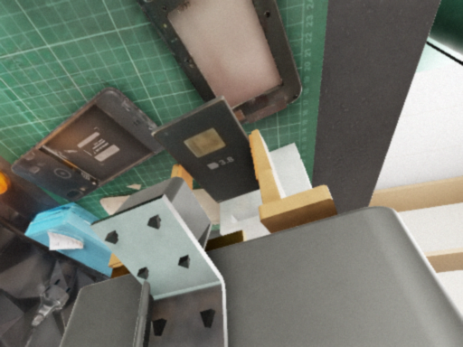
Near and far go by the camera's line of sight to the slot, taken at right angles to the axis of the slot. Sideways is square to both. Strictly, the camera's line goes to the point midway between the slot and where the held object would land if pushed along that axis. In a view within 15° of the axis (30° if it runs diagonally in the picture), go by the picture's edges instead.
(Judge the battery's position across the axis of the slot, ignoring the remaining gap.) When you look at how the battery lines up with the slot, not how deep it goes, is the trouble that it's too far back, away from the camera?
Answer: No
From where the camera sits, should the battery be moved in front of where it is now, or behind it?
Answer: behind
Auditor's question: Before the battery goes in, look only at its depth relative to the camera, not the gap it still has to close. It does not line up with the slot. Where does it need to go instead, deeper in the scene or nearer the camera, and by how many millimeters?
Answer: Deeper in the scene, 2.5 mm
